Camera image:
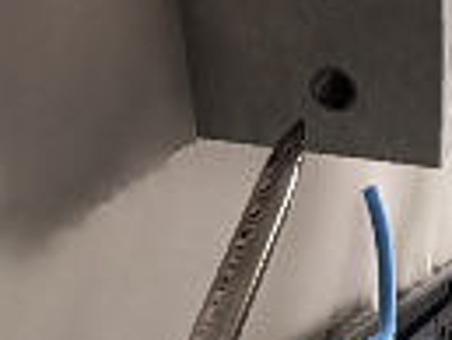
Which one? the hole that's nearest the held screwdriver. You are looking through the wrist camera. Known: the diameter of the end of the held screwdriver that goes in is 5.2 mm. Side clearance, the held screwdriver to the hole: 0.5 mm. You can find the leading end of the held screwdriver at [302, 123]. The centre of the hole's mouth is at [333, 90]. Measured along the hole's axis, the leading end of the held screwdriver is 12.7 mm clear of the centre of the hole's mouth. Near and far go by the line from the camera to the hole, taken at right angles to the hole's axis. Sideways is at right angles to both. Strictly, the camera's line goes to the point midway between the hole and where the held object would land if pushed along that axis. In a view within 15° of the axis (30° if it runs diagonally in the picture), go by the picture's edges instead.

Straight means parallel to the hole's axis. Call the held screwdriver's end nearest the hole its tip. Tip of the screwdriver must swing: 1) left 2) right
2

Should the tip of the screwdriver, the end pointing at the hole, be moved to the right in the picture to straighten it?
Yes

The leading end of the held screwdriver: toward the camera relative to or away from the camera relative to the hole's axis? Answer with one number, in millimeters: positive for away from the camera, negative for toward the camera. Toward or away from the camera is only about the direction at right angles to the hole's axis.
-0.7

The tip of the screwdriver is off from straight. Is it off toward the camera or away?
toward
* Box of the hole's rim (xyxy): [314, 71, 353, 108]
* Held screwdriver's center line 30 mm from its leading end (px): [230, 298]
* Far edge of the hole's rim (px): [323, 104]
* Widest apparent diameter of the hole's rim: 42 px
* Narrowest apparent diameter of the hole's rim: 35 px
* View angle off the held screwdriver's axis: 45°
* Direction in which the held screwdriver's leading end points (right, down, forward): [0.32, -0.67, 0.67]
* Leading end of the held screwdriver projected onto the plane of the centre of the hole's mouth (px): [332, 84]
